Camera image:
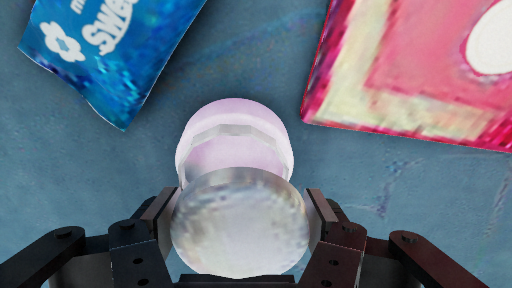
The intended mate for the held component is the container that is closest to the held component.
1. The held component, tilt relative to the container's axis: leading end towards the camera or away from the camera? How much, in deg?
away, 3°

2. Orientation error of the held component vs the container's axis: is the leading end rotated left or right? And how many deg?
0°

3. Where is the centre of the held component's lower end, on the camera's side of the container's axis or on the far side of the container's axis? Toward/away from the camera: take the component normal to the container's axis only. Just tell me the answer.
far side

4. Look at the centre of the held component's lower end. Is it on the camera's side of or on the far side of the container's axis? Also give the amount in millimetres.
far side, 8.7 mm

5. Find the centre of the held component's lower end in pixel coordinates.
(241, 221)

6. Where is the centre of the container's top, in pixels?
(233, 179)

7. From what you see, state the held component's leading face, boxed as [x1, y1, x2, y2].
[174, 166, 307, 266]

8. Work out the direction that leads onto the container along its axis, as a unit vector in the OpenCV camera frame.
[-0.02, -0.54, 0.84]

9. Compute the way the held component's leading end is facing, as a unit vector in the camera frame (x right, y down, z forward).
[-0.02, -0.50, 0.87]

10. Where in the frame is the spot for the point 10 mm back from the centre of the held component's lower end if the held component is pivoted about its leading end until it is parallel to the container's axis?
(240, 239)

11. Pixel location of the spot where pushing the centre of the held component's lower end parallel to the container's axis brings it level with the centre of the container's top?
(241, 193)

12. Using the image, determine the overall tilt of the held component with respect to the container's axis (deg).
3°
